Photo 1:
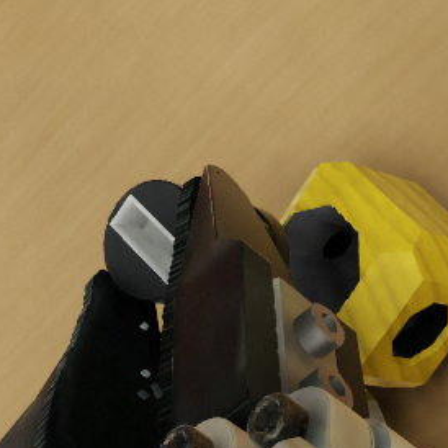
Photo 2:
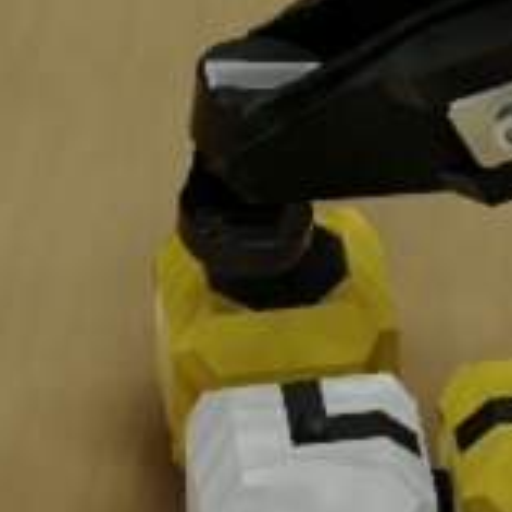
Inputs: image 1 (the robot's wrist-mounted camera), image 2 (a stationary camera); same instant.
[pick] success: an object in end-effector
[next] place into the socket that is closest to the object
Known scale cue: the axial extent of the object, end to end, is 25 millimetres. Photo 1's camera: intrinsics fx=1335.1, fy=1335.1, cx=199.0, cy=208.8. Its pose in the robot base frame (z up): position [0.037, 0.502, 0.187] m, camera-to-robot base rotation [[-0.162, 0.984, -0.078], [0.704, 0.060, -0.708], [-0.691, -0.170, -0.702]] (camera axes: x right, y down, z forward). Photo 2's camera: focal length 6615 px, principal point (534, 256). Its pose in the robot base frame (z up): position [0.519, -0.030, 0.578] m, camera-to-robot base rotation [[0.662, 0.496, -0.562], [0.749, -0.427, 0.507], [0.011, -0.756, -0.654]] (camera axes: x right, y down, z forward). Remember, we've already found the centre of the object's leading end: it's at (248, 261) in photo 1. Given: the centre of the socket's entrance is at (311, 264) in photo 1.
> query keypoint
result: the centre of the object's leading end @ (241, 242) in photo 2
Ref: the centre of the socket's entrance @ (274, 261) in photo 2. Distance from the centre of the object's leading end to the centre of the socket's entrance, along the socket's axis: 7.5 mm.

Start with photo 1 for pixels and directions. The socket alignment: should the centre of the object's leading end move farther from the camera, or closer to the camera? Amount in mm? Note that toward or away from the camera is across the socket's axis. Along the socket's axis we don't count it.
Closer, 6.2 mm

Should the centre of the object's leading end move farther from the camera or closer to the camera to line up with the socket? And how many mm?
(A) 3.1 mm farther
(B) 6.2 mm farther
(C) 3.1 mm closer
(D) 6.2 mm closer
D

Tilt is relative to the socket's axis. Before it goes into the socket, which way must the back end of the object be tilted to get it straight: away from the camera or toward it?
The back end must be tilted 10° away from the camera.

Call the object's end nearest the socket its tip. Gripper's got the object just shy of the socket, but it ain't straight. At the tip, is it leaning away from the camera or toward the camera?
Away
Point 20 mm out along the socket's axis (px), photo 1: (223, 244)
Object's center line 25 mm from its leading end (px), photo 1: (151, 240)
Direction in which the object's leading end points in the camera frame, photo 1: [0.57, 0.15, 0.81]
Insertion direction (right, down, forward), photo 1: [0.69, 0.17, 0.70]
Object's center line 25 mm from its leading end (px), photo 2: (264, 76)
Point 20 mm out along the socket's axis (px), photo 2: (272, 139)
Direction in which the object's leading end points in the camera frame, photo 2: [-0.14, 0.81, 0.57]
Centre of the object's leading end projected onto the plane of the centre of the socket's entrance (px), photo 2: (242, 287)
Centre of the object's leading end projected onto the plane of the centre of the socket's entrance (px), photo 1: (280, 267)

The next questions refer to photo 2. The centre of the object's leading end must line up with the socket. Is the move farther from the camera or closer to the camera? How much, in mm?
Farther, 4.9 mm

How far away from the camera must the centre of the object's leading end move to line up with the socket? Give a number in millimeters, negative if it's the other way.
4.9
